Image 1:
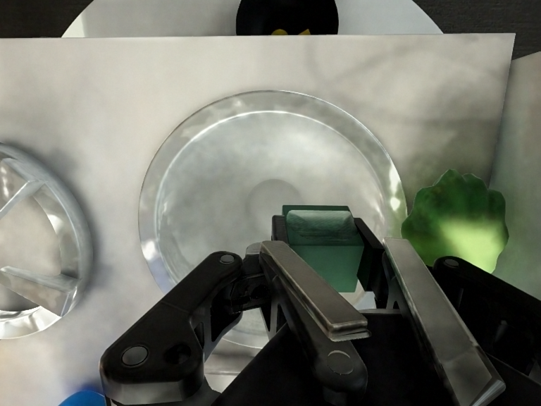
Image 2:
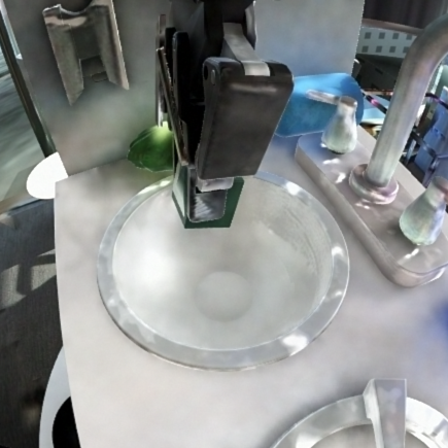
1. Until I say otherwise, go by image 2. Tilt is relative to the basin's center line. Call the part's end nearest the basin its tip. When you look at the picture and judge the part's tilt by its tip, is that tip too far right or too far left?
The tip is too far left.

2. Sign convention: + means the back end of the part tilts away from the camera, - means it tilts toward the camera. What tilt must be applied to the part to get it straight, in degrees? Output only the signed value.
-10

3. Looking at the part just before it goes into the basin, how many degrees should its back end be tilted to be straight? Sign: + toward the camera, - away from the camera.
+10°

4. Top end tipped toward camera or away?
away

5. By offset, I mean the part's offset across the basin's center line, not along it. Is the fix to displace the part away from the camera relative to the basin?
No

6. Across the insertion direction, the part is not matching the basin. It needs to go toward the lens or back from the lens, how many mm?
Toward the lens, 23 mm.

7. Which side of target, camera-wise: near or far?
Far.

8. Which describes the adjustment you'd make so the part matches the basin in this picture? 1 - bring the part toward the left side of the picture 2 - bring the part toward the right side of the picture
2

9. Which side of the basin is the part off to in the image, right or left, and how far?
Left, 14 mm

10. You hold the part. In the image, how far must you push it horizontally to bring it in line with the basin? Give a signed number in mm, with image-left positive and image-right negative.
-14 mm
